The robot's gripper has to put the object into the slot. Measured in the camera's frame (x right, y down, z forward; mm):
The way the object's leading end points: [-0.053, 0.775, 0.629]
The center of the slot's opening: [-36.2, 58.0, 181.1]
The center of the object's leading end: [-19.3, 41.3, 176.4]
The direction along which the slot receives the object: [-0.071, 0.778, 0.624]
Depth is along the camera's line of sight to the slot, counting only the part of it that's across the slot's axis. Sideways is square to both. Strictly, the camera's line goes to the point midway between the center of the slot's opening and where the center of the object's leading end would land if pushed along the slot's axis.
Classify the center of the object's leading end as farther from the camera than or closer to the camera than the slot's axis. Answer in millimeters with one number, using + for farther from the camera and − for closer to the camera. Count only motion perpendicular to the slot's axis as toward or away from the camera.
4

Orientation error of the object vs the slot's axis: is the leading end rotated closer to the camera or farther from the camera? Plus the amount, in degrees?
0°

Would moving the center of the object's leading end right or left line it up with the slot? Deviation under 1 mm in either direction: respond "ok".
Left

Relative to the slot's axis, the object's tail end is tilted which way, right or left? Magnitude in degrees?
1° left
